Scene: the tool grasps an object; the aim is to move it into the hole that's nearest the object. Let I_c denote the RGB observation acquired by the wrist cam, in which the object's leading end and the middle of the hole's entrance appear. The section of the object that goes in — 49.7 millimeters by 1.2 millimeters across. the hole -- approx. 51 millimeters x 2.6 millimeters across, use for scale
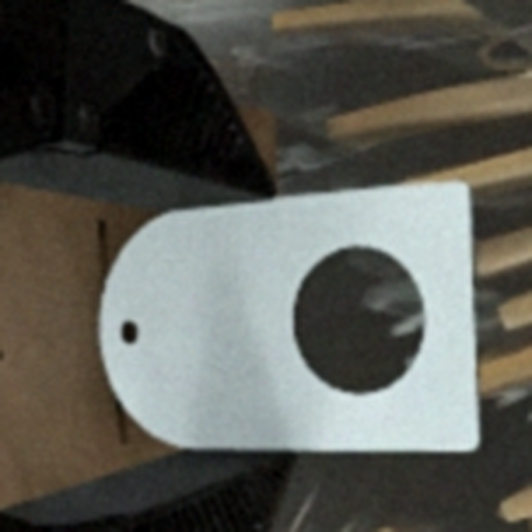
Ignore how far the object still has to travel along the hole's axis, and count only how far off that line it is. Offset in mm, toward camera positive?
4.5 mm
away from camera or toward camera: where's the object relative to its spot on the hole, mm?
toward camera, 4.5 mm
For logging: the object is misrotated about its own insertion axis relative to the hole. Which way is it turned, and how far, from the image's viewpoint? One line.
clockwise 4 degrees
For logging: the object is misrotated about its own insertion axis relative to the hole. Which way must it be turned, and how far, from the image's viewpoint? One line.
counterclockwise 4 degrees
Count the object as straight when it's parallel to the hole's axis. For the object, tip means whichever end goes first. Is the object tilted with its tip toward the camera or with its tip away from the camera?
It's tilted 5° with its tip toward the camera.
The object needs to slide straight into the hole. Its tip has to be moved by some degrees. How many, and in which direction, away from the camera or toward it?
5 degrees, away from the camera.
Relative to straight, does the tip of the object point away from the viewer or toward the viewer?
toward
